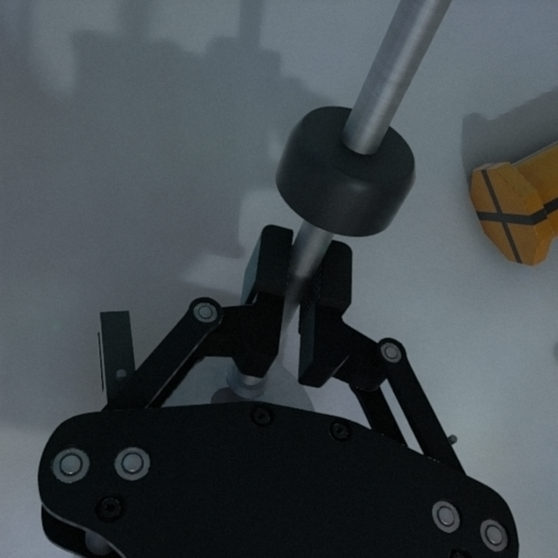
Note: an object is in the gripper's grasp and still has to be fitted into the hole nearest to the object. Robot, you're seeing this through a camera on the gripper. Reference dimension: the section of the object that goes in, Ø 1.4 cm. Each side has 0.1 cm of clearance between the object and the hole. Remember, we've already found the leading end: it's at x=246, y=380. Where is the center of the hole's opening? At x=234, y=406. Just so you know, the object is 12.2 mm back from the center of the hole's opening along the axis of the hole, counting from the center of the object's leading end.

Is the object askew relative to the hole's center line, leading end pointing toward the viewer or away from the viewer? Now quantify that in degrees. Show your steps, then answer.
Leading end at x=246, y=380
50 mm back along its center line: x=295, y=277
If it were straight, that would be at x=299, y=257
The difference has a component of 17.9 px toward the viewer
At about 2.17 px/mm, that's 17.9 / 2.17 = 8.2 mm
Its back end leans asin(8.2 / 50) = 9° that way, so its leading end points away from the viewer
=> away, 9 degrees
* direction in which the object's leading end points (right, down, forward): [-0.28, 0.64, 0.71]
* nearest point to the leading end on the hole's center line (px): x=245, y=381
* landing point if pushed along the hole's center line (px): x=236, y=405
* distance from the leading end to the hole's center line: 0.8 mm
